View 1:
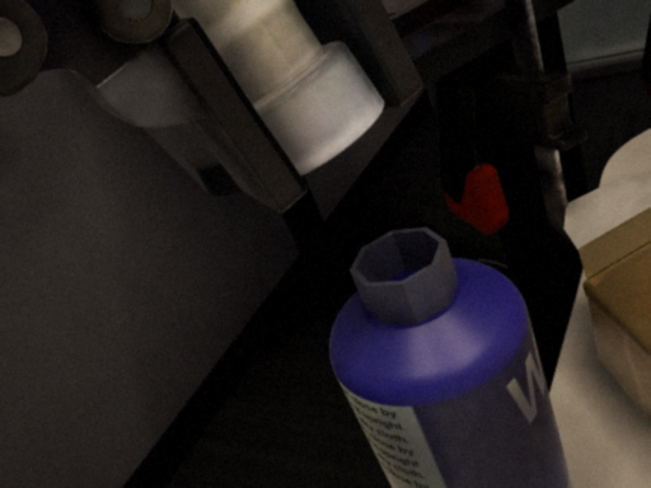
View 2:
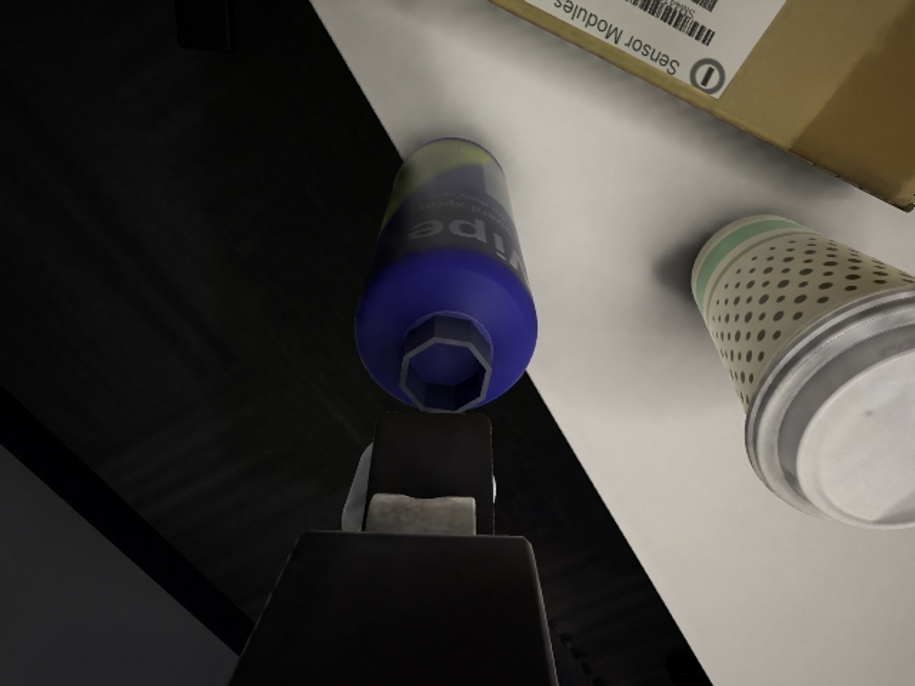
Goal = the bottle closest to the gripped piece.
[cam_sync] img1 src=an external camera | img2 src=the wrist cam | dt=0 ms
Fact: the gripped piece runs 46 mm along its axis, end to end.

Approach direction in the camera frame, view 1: [0.35, 0.80, 0.49]
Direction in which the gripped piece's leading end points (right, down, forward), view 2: [0.18, -0.61, 0.77]
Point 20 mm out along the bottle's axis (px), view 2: (444, 425)
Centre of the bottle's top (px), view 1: (397, 255)
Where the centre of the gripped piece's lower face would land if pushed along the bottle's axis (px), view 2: (432, 392)
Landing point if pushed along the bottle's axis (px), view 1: (374, 261)
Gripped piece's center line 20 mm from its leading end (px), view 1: (270, 59)
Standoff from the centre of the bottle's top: 33 mm
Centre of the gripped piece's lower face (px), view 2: (427, 479)
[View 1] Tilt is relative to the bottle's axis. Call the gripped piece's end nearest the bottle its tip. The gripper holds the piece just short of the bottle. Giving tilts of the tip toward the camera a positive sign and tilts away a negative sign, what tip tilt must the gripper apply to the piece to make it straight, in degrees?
-5°
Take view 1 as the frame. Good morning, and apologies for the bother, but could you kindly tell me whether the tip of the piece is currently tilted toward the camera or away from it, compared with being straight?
Toward
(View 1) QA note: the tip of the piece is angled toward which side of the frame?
Right
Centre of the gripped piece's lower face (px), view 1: (326, 140)
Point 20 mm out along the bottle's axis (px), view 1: (370, 183)
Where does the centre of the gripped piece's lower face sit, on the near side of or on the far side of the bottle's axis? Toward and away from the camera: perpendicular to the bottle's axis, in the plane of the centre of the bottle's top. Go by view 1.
Far side
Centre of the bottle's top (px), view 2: (445, 377)
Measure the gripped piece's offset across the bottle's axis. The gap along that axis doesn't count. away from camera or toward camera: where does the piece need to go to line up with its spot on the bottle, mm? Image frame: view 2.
toward camera, 5 mm
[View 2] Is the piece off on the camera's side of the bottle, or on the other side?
the other side
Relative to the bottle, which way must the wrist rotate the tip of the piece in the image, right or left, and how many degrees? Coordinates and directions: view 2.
Left, 10 degrees
